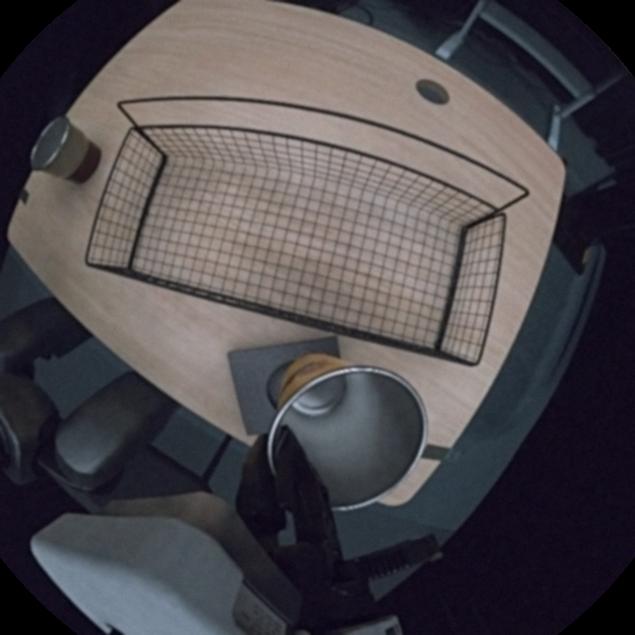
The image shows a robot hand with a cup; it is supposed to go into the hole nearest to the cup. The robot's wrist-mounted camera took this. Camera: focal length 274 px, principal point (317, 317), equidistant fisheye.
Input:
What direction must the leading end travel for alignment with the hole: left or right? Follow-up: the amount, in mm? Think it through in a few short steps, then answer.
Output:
Leading end at (315, 386), hole at (298, 390)
Gap along the axis ≈ 24.9 mm
Pushed straight in, it lands at (315, 378)
Its miss has a component of 16.8 px right
Scale that way ≈ 1.03 px/mm
Offset = 16.8 / 1.03 = 16.3 mm
Answer: left, 16.3 mm

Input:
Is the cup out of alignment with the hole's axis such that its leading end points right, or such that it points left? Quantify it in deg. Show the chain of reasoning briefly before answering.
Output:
Leading end at (315, 386)
50 mm back along its center line: (327, 406)
If it were straight, that would be at (317, 407)
The difference has a component of 10.2 px right
At about 1.43 px/mm, that's 10.2 / 1.43 = 7.1 mm
Its back end leans asin(7.1 / 50) = 8° that way, so its leading end points left
Answer: left, 8°

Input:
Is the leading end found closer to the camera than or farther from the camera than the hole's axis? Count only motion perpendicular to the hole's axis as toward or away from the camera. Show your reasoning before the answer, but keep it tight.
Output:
Leading end at (315, 386), hole at (298, 390)
Gap along the axis ≈ 24.9 mm
Pushed straight in, it lands at (315, 378)
Its miss has a component of 12.9 px closer to the camera
Scale that way ≈ 0.98 px/mm
Offset = 12.9 / 0.98 = 13.2 mm
Answer: closer
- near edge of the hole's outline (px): (298, 360)
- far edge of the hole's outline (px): (297, 419)
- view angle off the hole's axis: 19°
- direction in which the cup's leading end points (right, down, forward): [-0.17, -0.04, 0.98]
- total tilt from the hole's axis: 8°
